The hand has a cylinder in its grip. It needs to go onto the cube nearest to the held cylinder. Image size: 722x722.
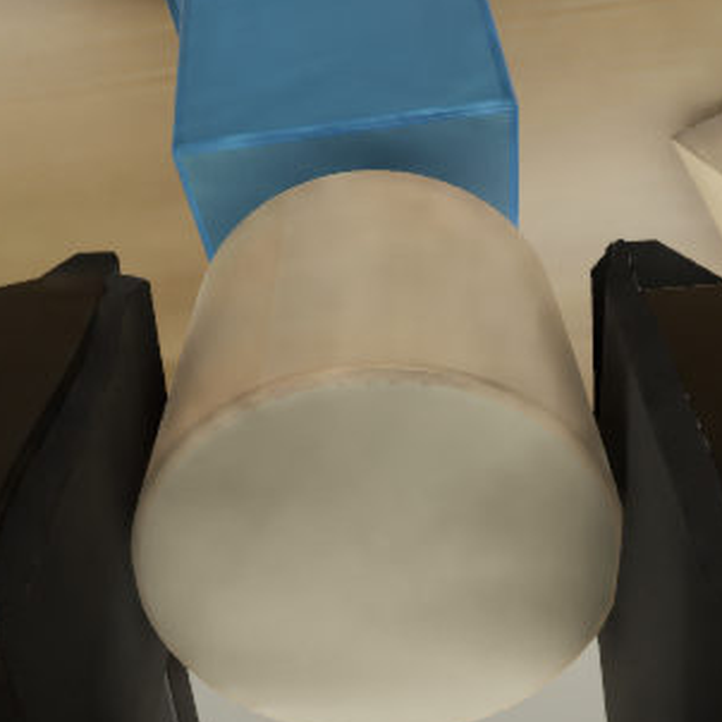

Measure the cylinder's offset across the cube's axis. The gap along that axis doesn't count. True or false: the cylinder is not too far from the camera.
True

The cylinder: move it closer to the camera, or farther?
Farther
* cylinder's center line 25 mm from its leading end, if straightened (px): x=398, y=636
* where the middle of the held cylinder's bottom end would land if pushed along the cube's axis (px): x=366, y=216
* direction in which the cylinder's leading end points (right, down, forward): [0.10, -0.35, 0.93]

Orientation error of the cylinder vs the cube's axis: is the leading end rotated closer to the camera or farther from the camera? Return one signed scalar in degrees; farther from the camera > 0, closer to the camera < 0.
27

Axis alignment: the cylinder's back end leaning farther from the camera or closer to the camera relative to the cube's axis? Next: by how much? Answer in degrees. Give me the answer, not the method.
closer, 27 degrees
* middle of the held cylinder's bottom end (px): x=376, y=337
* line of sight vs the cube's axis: 51 degrees

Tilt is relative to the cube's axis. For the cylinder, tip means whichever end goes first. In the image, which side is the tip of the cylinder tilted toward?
Right

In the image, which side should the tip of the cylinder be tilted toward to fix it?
Left
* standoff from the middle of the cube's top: 12.8 mm
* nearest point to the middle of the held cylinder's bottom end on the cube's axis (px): x=370, y=355
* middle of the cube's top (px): x=361, y=235
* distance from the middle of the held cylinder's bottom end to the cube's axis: 2.6 mm
